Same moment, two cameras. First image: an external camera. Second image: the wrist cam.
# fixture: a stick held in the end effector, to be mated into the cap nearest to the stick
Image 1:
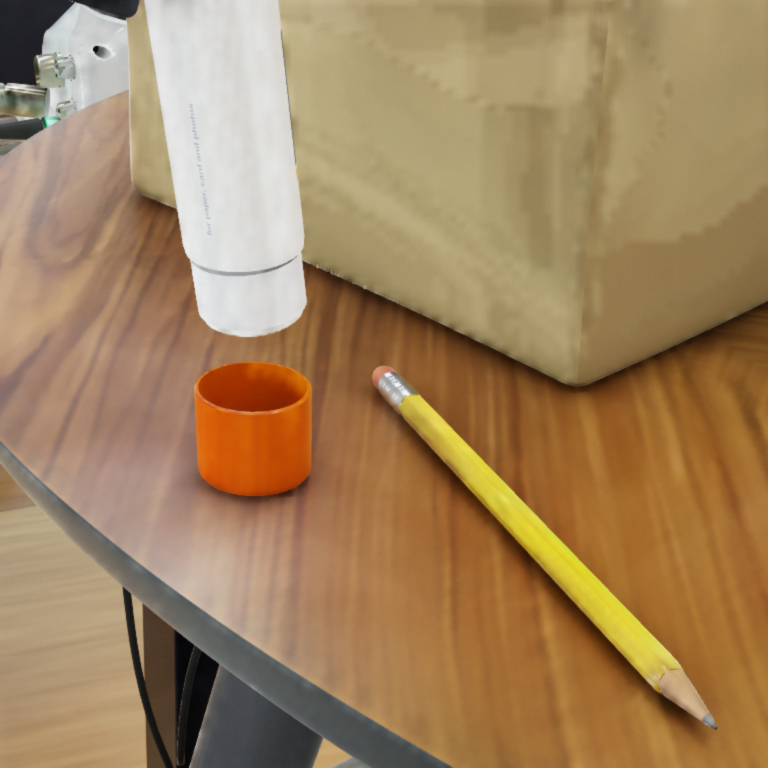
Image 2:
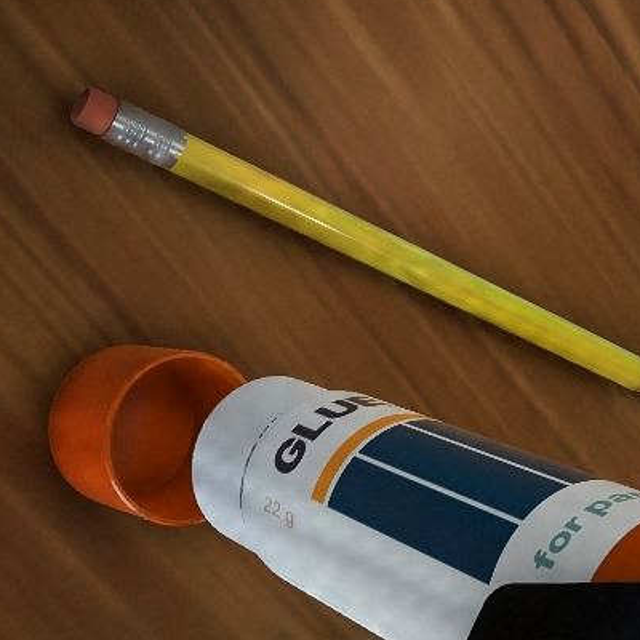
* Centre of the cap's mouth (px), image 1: (252, 387)
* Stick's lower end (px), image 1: (254, 315)
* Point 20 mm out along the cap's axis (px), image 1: (251, 310)
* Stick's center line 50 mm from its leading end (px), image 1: (229, 108)
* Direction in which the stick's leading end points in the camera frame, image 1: [0.06, 0.85, 0.52]
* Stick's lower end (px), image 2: (259, 455)
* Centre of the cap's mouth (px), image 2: (185, 438)
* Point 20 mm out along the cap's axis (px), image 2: (250, 450)
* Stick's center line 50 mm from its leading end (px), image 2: (471, 543)
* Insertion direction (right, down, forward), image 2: [-0.55, 0.00, 0.83]
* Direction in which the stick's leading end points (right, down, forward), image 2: [-0.54, -0.10, 0.84]
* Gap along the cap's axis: 0.0196 m
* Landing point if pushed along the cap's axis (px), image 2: (196, 443)
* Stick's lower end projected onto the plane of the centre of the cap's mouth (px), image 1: (255, 391)
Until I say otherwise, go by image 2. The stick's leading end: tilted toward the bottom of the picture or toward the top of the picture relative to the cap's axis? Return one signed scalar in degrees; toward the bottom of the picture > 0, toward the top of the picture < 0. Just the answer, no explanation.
-5.8
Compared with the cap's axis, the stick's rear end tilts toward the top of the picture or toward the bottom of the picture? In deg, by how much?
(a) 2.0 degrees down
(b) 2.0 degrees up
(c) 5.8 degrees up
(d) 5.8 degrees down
d
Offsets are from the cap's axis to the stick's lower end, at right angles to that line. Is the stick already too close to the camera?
No
